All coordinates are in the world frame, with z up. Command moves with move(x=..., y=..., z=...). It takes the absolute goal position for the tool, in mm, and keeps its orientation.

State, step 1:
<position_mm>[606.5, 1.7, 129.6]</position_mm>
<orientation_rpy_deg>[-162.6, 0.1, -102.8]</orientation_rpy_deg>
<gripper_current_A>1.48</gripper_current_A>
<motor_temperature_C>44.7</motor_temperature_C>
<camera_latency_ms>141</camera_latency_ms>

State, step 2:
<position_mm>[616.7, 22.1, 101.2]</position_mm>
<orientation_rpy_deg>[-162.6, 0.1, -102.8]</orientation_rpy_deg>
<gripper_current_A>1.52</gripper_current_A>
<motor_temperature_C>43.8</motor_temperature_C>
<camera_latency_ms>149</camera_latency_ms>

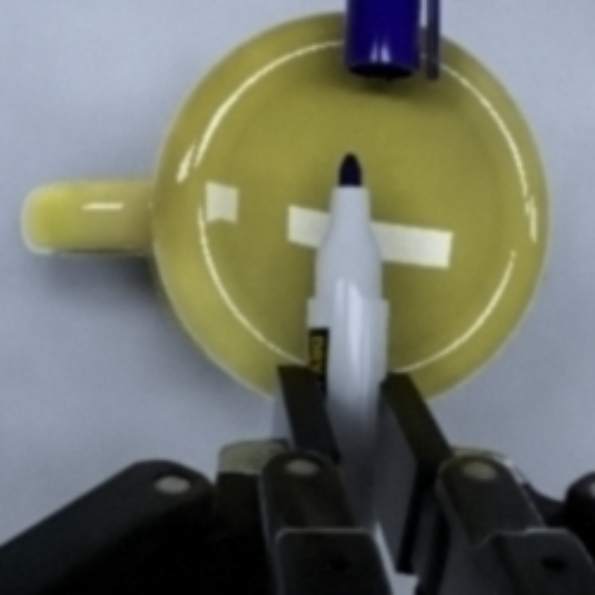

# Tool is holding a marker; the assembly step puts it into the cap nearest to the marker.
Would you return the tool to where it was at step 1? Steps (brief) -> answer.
Now at [616.7, 22.1, 101.2]
Move by [-10.2, -20.4, 28.4]
x: 616.7 - 10.2 = 606.5
y: 22.1 - 20.4 = 1.7
z: 101.2 + 28.4 = 129.6
=> move(x=606.5, y=1.7, z=129.6)
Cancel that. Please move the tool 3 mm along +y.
move(x=616.7, y=25.1, z=101.2)
